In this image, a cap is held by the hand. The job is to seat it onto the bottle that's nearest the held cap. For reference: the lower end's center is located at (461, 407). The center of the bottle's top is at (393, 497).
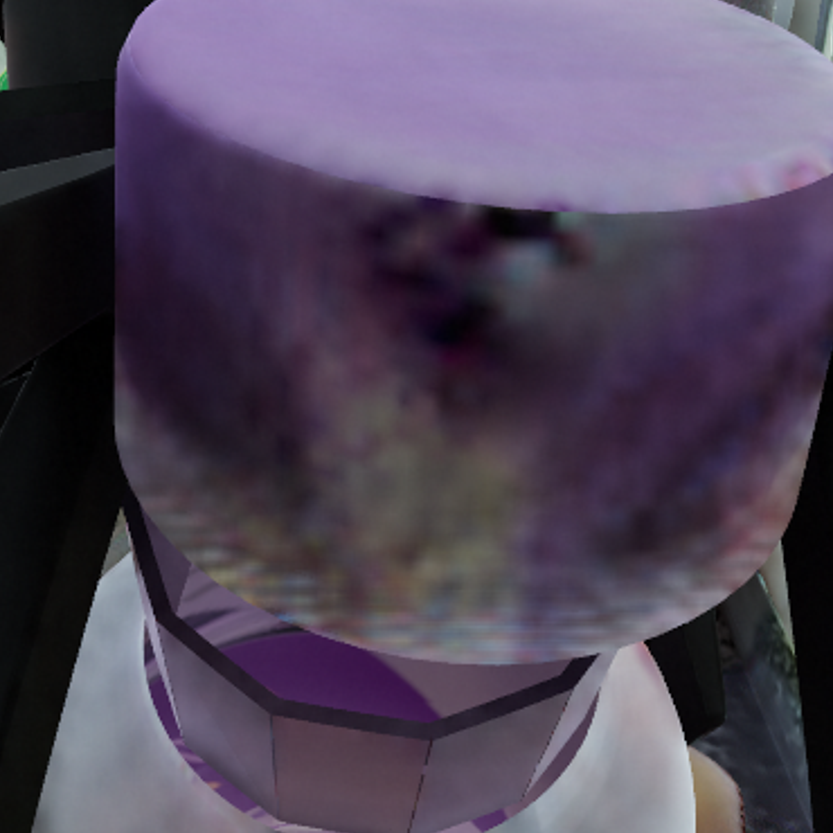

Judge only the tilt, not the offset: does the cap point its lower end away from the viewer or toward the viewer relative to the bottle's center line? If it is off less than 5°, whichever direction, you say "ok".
toward

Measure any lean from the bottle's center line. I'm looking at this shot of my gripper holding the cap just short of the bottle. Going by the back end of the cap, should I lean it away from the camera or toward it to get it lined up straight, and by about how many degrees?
Toward the camera, 13°

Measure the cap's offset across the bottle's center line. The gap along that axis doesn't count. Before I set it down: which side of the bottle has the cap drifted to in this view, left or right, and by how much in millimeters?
Right, 4 millimeters

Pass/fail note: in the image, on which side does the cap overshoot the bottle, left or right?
Right

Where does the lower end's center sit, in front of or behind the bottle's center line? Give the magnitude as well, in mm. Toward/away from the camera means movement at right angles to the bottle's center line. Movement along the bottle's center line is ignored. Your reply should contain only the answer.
0 mm

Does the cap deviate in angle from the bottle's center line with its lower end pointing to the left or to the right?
right

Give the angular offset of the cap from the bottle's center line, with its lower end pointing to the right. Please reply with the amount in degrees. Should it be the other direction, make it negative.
2
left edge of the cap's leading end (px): (132, 360)
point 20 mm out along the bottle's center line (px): (412, 325)

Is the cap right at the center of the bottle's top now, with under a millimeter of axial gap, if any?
no
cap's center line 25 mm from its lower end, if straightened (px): (509, 123)
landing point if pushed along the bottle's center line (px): (444, 505)
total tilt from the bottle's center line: 13°
